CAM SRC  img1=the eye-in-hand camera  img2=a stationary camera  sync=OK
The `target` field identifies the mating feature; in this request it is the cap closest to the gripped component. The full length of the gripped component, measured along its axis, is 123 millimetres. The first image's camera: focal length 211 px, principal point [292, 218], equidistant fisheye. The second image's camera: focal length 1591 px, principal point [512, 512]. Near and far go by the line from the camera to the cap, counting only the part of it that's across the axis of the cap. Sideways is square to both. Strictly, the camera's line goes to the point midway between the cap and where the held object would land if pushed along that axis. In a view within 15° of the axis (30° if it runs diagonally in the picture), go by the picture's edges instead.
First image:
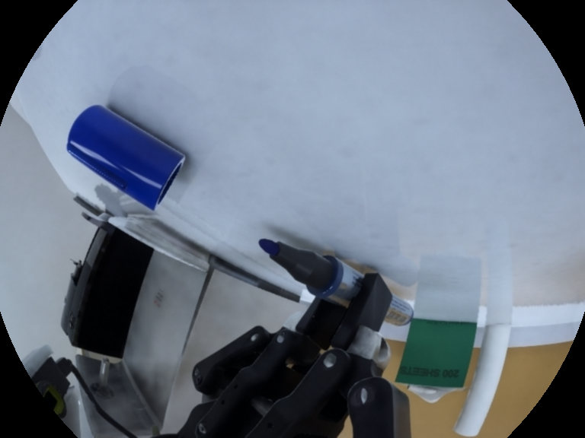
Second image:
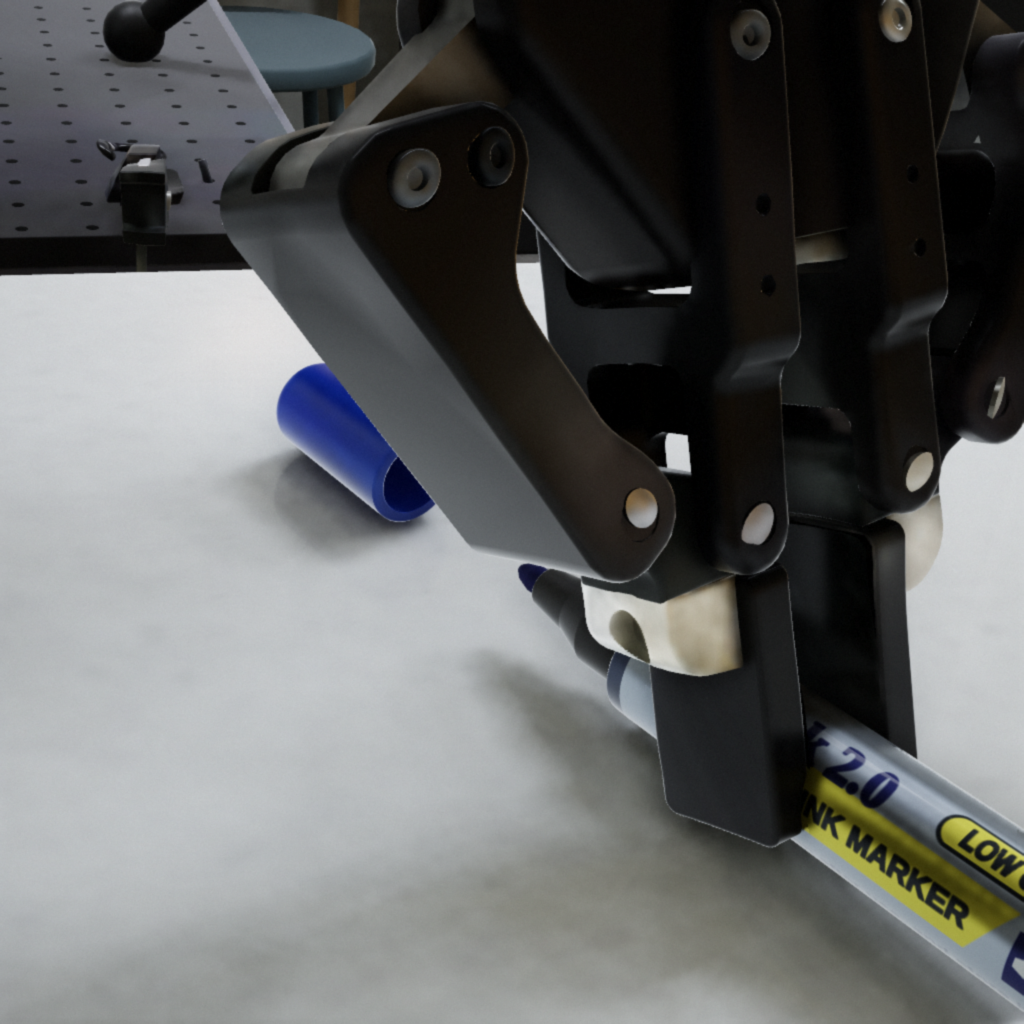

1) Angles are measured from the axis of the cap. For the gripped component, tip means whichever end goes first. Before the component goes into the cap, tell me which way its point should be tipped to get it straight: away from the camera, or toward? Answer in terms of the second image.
Toward

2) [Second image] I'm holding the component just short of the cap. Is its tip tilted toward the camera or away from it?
Away from the camera.

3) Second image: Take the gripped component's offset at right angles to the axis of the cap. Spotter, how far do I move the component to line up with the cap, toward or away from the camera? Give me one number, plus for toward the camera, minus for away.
-3.1 mm

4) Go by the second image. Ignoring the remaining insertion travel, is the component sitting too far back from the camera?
No.

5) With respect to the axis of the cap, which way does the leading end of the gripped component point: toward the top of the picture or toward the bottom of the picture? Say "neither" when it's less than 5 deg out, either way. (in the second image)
neither
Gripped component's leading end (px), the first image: [259, 240]
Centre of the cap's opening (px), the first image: [169, 183]
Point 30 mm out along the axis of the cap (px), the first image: [254, 232]
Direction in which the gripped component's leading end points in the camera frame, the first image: [-0.74, -0.50, -0.46]
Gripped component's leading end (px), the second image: [520, 567]
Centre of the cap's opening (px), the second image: [414, 477]
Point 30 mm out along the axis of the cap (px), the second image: [520, 556]
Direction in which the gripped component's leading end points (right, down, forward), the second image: [-0.62, -0.41, 0.66]
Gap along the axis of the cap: 33.9 mm
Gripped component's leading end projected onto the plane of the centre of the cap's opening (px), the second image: [399, 477]
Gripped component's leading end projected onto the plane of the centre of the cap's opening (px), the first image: [167, 189]
